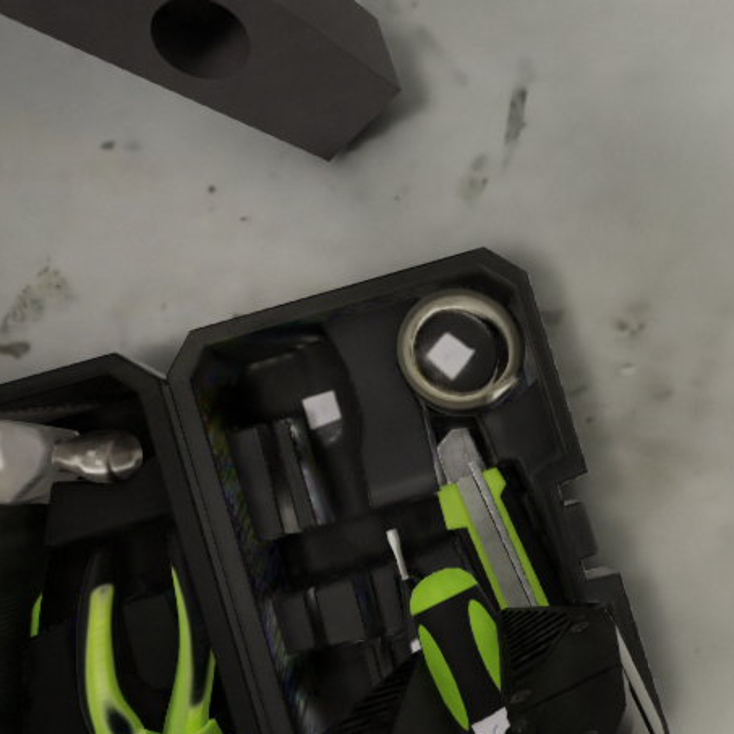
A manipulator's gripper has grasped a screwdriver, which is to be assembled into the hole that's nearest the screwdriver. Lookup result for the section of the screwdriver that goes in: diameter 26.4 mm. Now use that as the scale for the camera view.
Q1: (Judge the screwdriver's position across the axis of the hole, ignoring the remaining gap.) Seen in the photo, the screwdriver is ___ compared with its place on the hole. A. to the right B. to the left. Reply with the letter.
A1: A
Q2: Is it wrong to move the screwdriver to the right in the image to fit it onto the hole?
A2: Yes
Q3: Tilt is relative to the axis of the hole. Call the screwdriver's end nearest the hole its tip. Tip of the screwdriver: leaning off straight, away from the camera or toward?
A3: Away
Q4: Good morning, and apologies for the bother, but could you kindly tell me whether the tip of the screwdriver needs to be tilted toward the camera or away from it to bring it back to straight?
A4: Toward
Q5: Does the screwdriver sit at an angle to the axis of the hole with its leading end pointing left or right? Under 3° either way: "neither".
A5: left
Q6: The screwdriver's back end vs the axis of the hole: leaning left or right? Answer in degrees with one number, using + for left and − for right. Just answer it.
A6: -4.4
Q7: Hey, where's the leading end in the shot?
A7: [433, 572]
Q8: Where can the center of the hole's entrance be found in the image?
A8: [203, 41]
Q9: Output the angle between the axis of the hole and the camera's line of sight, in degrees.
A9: 45.2
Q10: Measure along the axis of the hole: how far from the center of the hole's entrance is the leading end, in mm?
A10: 194.8 mm
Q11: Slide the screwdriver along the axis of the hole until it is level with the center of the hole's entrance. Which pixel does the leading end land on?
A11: [250, 31]
